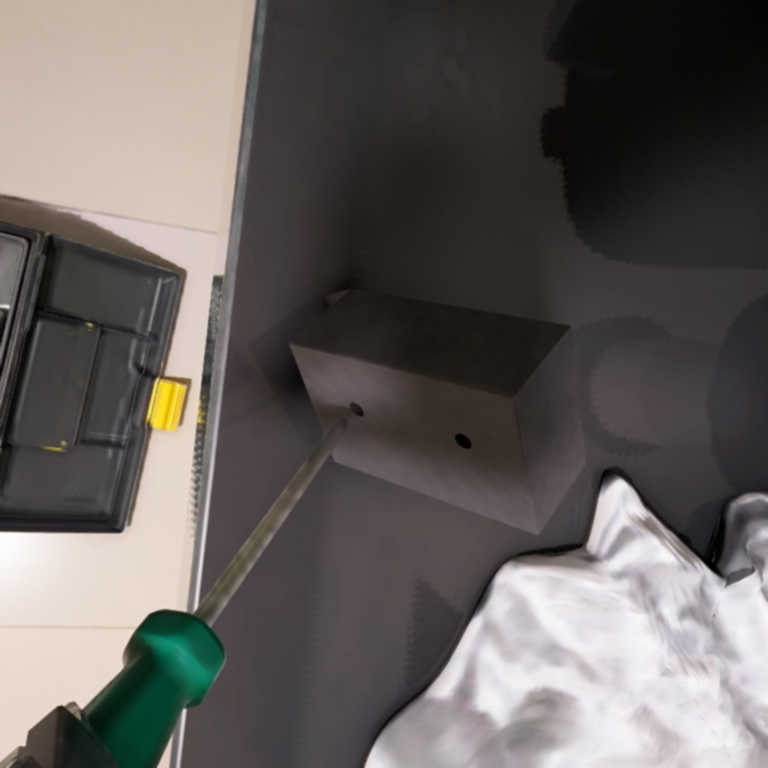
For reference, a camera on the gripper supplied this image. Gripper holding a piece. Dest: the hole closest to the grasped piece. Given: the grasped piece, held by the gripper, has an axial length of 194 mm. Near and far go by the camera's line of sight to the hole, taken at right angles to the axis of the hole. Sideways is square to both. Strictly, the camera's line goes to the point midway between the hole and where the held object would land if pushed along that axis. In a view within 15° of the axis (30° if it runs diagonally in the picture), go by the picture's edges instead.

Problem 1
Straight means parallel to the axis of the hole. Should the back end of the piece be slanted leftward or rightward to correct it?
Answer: It should be slanted leftward.
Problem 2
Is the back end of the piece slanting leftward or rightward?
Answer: It slants rightward.
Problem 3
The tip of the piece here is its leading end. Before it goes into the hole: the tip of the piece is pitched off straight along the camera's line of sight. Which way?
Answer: Away from the lens
